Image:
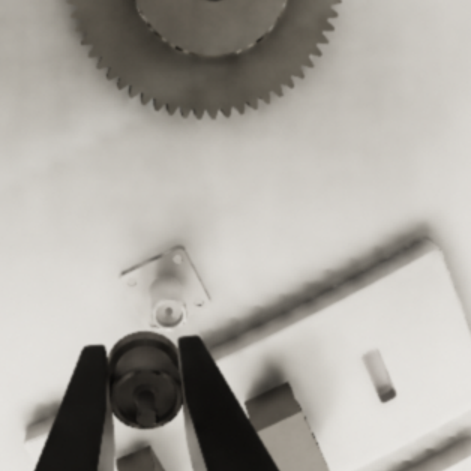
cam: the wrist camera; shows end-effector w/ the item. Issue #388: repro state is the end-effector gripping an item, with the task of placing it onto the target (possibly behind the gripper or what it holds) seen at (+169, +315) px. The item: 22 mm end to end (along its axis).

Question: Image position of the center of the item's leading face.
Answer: (144,363)
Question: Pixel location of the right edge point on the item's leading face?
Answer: (181,359)
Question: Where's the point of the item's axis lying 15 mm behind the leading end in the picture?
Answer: (146,399)
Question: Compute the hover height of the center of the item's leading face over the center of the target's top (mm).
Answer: 24.6
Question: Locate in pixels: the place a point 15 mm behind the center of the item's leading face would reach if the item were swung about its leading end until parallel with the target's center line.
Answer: (146,399)
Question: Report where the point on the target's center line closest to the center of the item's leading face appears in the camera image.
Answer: (176,362)
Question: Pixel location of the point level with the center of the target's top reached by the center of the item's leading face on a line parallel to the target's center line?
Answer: (141,316)
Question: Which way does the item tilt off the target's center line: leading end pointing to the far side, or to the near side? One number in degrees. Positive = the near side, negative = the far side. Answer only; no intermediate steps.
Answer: 0
